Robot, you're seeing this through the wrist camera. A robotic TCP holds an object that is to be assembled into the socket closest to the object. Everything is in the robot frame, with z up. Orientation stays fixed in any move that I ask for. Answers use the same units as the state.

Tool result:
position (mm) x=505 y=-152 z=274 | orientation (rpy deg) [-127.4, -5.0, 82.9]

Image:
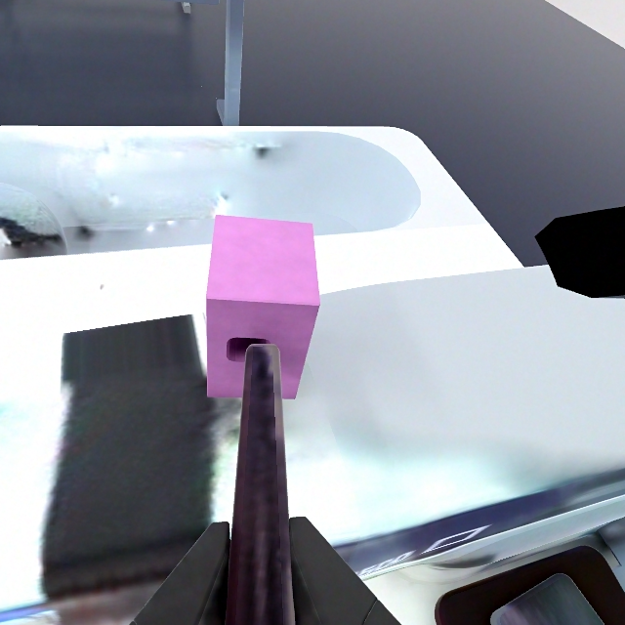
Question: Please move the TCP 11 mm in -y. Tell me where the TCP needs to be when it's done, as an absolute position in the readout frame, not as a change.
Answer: x=505 y=-163 z=274
